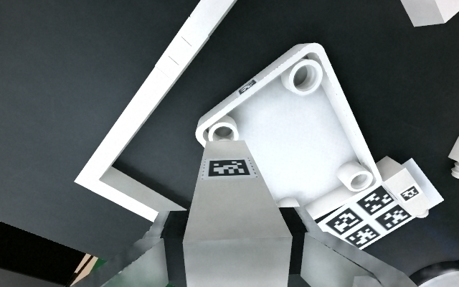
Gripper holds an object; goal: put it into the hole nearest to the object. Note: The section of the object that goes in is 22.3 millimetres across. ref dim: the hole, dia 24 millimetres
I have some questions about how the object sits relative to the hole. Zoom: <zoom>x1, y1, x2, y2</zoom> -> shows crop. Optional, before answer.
<zoom>150, 80, 290, 220</zoom>
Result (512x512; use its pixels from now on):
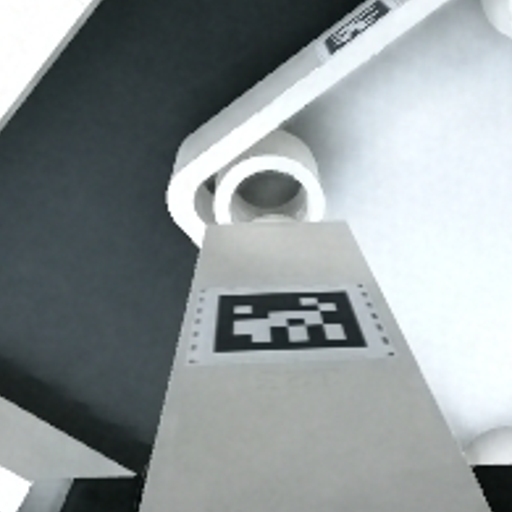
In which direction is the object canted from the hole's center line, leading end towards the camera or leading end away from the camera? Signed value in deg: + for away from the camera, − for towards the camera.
10
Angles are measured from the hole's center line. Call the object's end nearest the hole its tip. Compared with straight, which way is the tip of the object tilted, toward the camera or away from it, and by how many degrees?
Away from the camera, 10°
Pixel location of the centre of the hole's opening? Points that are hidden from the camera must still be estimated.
(270, 208)
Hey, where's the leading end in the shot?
(274, 251)
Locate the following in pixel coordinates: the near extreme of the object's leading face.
(271, 213)
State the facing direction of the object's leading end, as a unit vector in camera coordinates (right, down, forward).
[-0.06, -0.28, 0.96]
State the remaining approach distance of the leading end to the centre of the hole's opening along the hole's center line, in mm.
30.4 mm
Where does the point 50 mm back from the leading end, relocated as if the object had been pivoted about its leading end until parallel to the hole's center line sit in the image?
(283, 374)
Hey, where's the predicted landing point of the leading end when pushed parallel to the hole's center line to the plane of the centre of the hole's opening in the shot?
(270, 203)
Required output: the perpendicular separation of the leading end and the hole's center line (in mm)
1.8 mm
